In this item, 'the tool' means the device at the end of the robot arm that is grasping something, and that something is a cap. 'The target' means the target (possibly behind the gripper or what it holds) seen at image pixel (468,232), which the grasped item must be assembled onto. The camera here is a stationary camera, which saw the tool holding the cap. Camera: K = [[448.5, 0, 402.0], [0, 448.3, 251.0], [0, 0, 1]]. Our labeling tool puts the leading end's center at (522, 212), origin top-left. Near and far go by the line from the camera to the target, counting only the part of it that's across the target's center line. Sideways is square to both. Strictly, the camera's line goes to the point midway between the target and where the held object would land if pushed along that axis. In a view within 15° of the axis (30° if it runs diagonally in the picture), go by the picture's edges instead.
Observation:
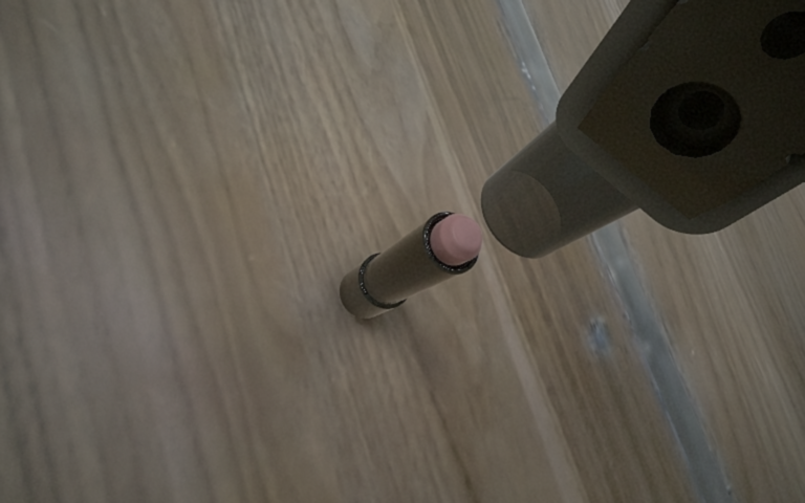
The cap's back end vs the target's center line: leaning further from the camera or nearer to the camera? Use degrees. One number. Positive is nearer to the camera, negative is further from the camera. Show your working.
If it were straight, the cap would be seen about 46° from end-on
It's seen about 45° from end-on
Its back end leans 46 - 45 = 1° nearer to the camera, so its leading end points further from the camera
So: 1
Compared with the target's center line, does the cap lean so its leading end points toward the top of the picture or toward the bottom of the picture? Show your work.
Leading end at (522, 212)
10 mm back along its center line: (558, 188)
If it were straight, that would be at (561, 191)
The difference has a component of 4.2 px toward the top of the picture
At about 5.86 px/mm, that's 4.2 / 5.86 = 0.7 mm
Its back end leans asin(0.7 / 10) = 4° that way, so its leading end points toward the bottom of the picture
So: down
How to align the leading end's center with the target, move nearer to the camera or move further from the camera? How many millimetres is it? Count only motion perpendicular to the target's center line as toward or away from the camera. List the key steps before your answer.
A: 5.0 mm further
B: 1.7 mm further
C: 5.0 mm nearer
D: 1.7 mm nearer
Leading end at (522, 212), target at (468, 232)
Gap along the axis ≈ 19.4 mm
Pushed straight on, it lands at (466, 242)
Its miss has a component of 5.9 px nearer to the camera
Scale that way ≈ 3.46 px/mm
Offset = 5.9 / 3.46 = 1.7 mm
So: B
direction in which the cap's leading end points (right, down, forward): [-0.38, 0.34, 0.86]
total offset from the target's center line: 2.5 mm
